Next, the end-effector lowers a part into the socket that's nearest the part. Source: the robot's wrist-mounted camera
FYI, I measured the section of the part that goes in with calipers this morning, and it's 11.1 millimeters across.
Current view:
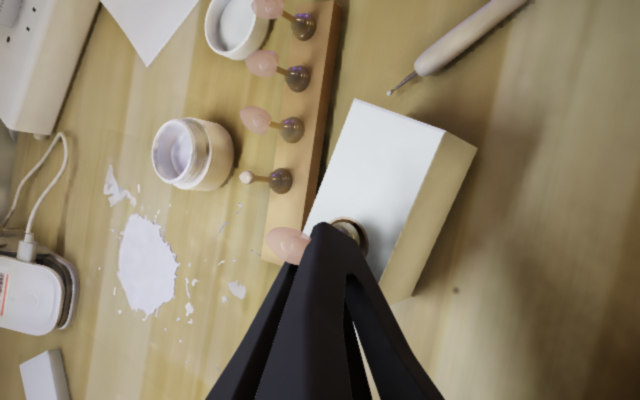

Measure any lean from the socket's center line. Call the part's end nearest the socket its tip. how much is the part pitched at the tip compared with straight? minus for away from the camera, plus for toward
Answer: +4°
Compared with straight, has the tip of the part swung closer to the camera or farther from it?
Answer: closer
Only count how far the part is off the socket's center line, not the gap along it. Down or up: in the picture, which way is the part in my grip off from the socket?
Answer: up
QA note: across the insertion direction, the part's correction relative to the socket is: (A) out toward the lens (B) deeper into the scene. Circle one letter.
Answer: B
